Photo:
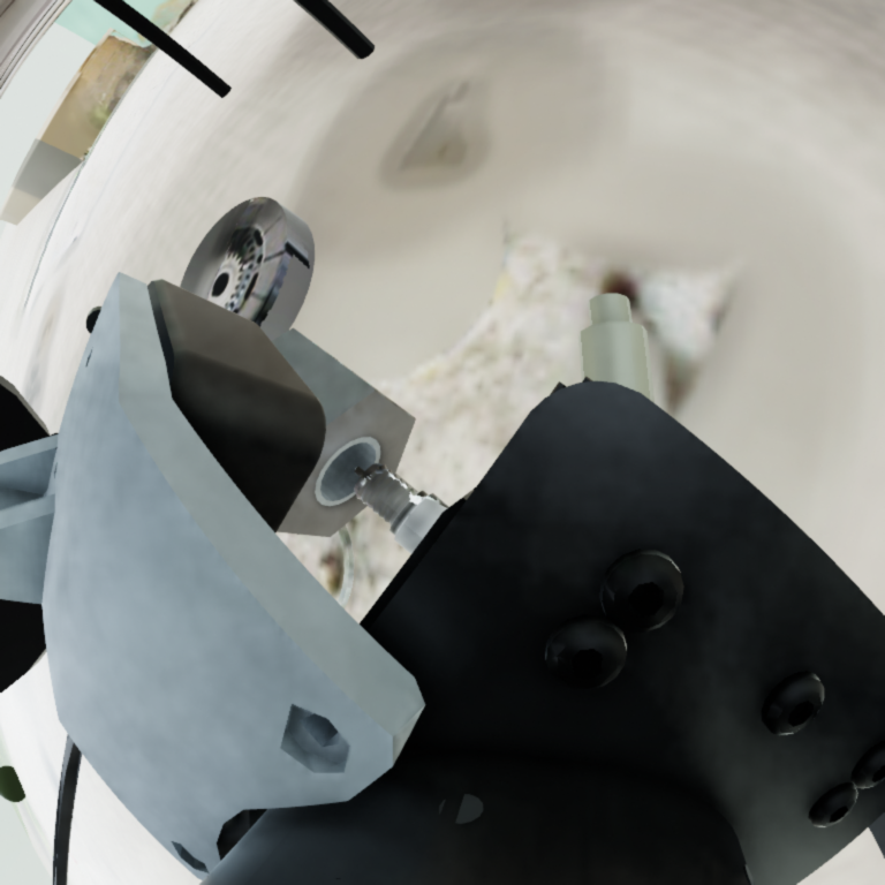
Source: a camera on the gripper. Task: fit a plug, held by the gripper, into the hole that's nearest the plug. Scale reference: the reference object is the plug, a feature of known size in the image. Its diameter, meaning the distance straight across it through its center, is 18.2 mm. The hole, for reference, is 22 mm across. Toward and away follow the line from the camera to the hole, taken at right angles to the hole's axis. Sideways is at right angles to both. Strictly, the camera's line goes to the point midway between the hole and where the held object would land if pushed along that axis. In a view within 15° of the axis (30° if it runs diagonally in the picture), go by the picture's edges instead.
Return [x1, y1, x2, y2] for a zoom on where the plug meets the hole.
[300, 360, 500, 560]
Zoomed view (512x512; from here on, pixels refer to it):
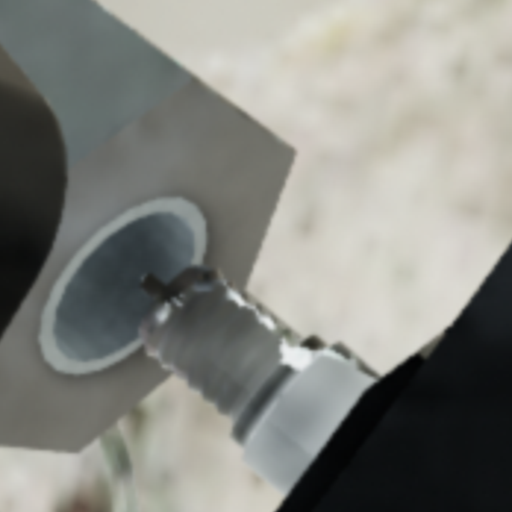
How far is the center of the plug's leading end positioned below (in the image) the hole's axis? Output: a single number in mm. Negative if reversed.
-2.3
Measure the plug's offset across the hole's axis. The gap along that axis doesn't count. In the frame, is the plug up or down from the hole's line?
It's up from the line in the frame.
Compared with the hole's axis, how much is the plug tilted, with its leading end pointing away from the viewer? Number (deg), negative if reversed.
-14
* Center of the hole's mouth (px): (126, 288)
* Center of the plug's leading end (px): (142, 277)
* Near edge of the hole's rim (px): (88, 254)
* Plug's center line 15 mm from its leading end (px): (235, 355)
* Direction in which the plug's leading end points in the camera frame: [-0.78, -0.60, 0.18]
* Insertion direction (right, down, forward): [-0.73, -0.55, 0.41]
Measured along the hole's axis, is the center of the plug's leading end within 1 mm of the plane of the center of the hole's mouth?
Yes
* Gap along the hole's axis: 0.2 mm
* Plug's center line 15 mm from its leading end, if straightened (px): (225, 352)
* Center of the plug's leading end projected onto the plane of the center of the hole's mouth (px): (141, 276)
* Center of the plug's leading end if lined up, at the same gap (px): (127, 289)
